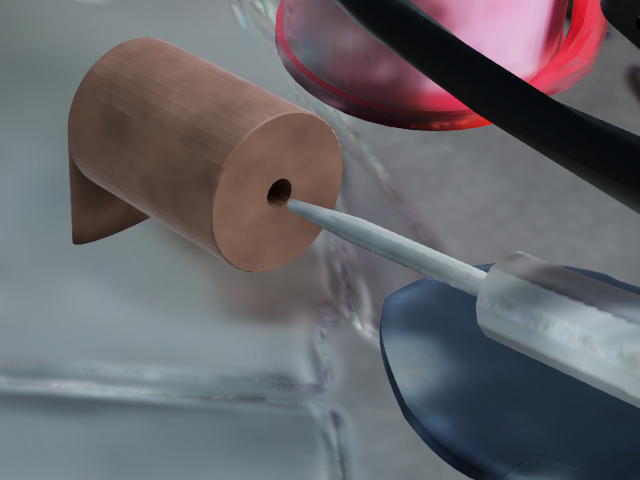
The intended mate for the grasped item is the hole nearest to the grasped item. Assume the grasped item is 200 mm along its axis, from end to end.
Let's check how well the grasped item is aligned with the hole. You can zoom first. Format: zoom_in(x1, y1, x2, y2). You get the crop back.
zoom_in(220, 140, 380, 300)
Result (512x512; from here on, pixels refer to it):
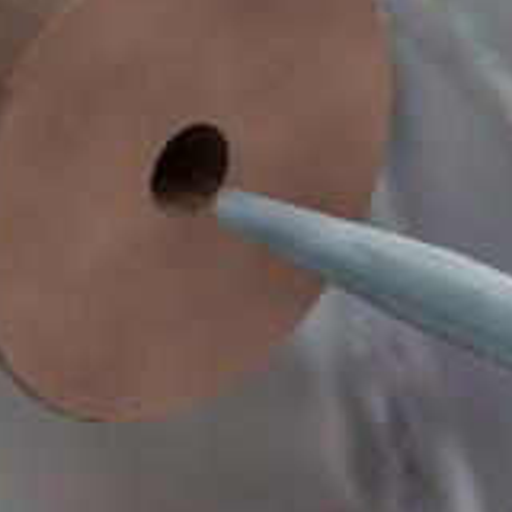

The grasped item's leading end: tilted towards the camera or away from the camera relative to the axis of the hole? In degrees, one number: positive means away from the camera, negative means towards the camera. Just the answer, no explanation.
+5

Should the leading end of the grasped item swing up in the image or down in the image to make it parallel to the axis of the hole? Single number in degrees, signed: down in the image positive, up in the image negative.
-4

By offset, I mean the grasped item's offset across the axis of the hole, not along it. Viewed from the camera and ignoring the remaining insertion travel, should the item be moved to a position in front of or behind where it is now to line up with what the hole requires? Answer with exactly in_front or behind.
in_front

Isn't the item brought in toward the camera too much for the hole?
No
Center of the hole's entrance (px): (190, 170)
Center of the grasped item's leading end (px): (229, 207)
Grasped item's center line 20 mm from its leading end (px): (405, 280)
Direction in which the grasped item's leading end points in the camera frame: [-0.64, -0.28, 0.72]
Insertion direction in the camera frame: [-0.66, -0.37, 0.66]
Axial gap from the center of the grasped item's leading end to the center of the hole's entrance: 1.9 mm
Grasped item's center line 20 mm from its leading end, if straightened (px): (410, 306)
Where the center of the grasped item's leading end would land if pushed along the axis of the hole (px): (213, 198)
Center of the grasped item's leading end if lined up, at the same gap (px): (206, 179)
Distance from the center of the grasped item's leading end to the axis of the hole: 3.8 mm
